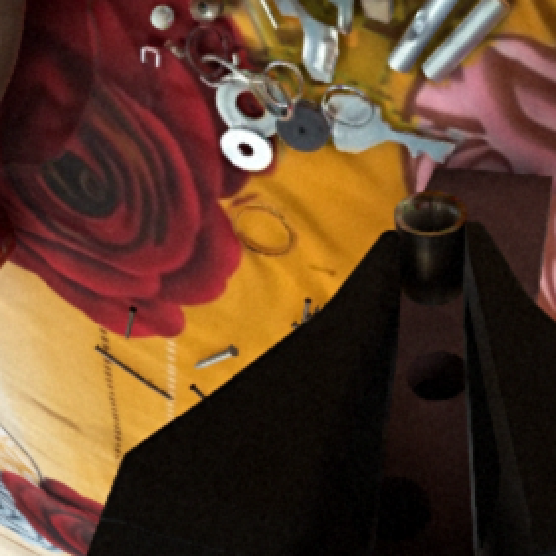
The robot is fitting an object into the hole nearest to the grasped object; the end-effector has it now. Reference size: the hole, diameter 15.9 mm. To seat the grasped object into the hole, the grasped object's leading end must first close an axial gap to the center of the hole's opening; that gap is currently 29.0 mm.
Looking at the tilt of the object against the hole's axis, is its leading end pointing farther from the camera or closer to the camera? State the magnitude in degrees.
2° farther

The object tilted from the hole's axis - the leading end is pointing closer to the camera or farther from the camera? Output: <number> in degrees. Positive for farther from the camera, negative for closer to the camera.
2

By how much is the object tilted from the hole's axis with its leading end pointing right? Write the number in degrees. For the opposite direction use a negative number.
-1

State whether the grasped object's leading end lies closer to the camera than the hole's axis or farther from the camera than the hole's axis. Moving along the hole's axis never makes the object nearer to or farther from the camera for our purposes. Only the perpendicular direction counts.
Farther

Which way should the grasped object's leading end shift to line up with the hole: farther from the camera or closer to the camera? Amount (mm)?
4.8 mm closer

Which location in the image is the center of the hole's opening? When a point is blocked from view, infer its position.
(437, 374)

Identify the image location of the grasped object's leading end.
(432, 281)

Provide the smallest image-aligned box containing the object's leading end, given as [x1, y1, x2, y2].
[399, 259, 466, 305]

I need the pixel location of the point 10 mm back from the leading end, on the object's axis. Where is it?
(431, 248)

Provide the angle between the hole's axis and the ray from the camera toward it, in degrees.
36

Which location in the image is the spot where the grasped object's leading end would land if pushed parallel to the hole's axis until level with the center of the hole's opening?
(437, 360)

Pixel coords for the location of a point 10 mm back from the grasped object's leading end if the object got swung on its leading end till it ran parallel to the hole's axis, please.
(430, 247)

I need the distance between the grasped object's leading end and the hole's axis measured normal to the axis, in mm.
4.8
